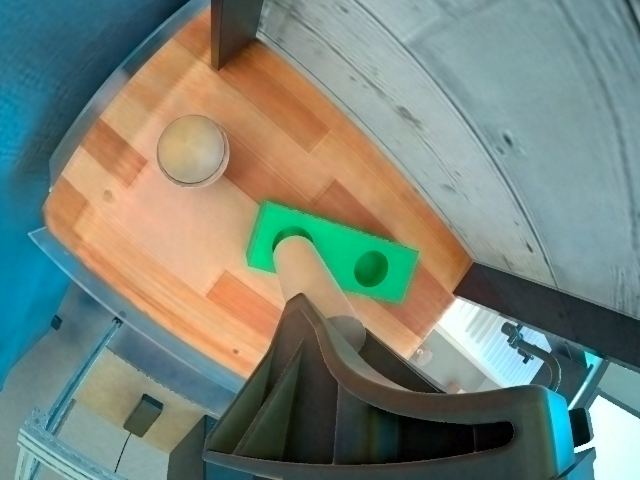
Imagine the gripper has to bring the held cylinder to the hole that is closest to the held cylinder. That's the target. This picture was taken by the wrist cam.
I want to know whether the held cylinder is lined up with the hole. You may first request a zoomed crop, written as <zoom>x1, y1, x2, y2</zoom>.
<zoom>220, 210, 340, 330</zoom>
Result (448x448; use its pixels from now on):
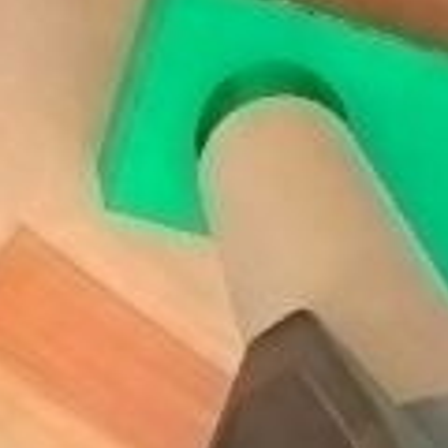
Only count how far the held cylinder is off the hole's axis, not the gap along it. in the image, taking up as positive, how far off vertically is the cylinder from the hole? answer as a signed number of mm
-3.7 mm
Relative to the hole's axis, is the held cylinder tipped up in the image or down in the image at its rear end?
down
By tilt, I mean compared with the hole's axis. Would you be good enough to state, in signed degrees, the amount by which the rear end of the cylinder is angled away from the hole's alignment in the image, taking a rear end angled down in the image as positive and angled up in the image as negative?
+12°
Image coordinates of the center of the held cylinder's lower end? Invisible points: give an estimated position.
x=278, y=171
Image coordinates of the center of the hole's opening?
x=273, y=139
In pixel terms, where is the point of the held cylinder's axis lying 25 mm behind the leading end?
x=306, y=235
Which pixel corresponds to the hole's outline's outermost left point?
x=195, y=143
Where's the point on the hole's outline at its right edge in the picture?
x=350, y=134
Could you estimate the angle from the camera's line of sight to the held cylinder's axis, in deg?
27
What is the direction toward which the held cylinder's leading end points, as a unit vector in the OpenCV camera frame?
[-0.26, -0.37, 0.89]
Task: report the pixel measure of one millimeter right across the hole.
5.1
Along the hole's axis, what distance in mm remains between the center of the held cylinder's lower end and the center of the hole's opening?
Hard to tell at this size: about 0 to 17 mm. A closer look would help.
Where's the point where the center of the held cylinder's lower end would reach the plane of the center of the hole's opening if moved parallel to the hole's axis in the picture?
x=266, y=158
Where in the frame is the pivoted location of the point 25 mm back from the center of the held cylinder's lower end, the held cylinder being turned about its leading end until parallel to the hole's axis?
x=309, y=206
